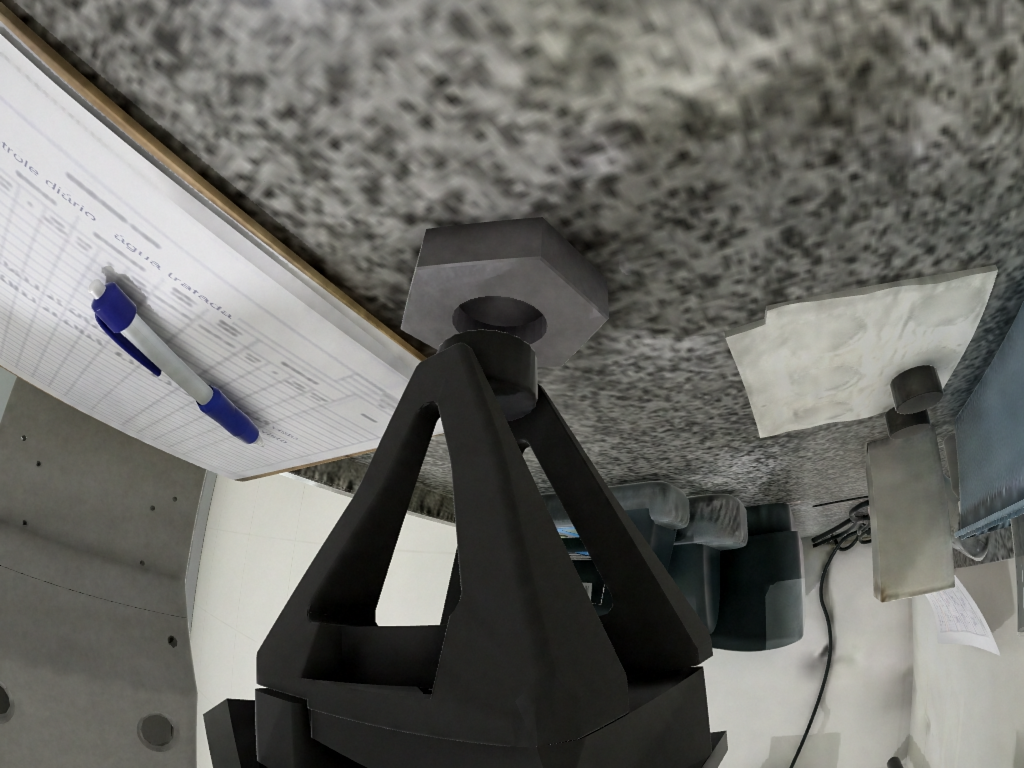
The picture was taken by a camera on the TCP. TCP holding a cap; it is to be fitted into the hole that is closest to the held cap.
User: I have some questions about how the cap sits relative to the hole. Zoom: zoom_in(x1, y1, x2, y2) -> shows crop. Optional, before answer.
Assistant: zoom_in(390, 210, 600, 420)
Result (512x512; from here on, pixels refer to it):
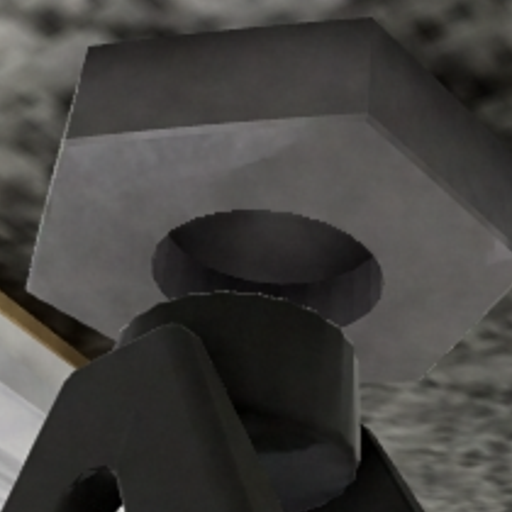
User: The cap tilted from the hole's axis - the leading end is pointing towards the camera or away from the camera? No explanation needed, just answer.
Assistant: away
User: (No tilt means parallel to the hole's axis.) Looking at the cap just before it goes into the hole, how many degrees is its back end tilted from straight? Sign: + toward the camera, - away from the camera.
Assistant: +3°
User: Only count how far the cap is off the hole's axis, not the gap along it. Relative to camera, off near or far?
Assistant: Near
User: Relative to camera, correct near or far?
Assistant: Far
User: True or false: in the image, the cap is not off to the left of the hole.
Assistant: False
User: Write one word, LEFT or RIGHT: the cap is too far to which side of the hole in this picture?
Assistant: LEFT
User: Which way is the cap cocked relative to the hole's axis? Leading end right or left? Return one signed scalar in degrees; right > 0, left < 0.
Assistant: -3
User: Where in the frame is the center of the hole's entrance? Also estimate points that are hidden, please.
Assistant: (267, 278)
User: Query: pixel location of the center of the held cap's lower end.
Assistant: (235, 357)
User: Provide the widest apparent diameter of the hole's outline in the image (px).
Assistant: 235 px
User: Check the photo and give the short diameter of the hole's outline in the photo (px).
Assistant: 126 px
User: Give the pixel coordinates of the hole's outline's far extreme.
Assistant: (260, 337)
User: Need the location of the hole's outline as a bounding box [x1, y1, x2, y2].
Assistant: [150, 209, 384, 337]
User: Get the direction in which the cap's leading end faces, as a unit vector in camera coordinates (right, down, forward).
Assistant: [0.02, -0.87, 0.48]
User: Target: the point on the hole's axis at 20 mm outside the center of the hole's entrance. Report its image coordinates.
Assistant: (252, 435)
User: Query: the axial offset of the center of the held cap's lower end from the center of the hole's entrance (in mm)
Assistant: 15.2 mm
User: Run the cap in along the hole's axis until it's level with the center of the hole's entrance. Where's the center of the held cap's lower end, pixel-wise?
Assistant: (248, 236)
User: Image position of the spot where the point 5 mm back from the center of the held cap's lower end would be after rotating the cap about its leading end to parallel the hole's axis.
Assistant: (231, 400)
